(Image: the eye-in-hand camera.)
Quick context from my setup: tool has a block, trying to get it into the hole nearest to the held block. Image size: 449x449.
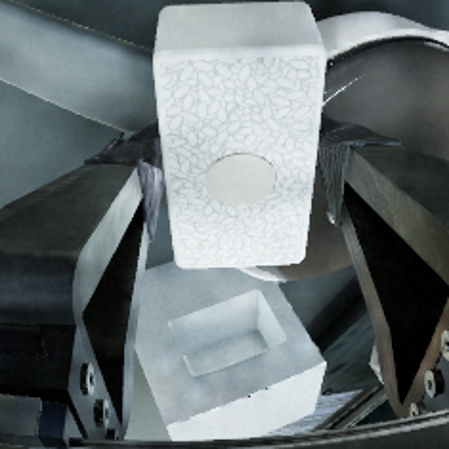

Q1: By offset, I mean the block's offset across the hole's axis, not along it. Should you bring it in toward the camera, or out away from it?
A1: Out away from it
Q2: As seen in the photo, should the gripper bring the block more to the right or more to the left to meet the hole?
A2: It should bring it more to the left.
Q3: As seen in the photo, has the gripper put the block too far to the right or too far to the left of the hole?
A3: It has put it too far to the right.
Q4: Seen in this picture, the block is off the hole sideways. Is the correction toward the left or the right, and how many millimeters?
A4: Toward the left, 5.8 mm
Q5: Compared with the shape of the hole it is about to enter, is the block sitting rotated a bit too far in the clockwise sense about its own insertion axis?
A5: Yes
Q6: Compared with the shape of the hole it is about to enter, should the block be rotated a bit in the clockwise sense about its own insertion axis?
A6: No
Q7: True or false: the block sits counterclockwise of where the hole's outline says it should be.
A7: False.
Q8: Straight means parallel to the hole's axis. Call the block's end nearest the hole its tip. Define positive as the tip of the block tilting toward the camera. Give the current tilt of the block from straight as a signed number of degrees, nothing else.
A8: 3.1
